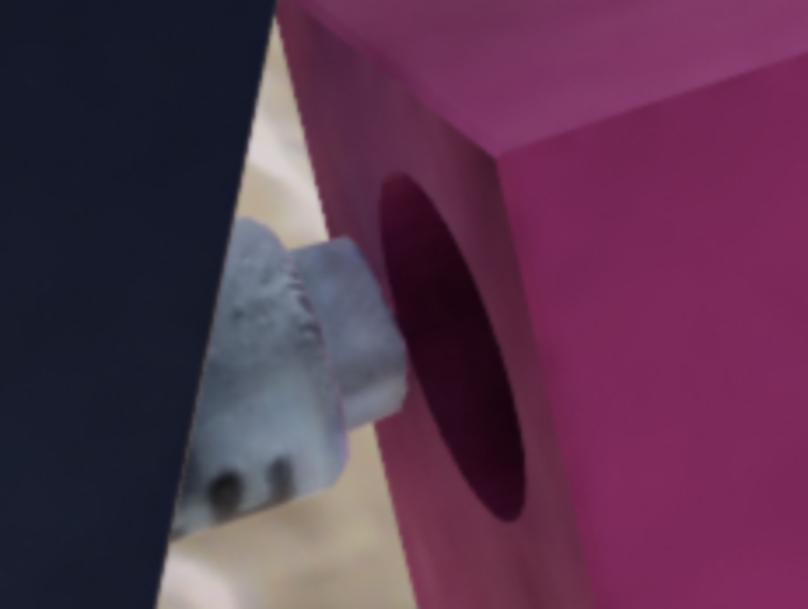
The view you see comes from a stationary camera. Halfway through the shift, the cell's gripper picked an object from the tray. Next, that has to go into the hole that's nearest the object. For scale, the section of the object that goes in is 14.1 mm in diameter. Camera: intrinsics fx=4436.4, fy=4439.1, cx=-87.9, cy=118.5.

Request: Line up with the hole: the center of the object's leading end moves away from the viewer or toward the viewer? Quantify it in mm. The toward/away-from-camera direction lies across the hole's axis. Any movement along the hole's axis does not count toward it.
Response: Toward, 6 mm
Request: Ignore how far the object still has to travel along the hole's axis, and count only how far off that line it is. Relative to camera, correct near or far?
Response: Near
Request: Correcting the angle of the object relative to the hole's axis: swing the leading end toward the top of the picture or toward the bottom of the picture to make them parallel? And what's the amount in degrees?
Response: 0 degrees
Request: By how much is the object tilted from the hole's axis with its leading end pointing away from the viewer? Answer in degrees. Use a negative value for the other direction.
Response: -1
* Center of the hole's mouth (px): (450, 346)
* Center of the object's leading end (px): (381, 320)
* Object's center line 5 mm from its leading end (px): (284, 352)
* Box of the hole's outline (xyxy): [379, 171, 525, 522]
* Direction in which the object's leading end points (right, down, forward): [0.95, -0.30, 0.13]
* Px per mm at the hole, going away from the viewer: 5.0
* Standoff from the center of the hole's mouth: 1 mm
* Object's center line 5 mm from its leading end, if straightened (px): (284, 352)
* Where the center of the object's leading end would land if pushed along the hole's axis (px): (409, 311)
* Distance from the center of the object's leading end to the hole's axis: 6 mm
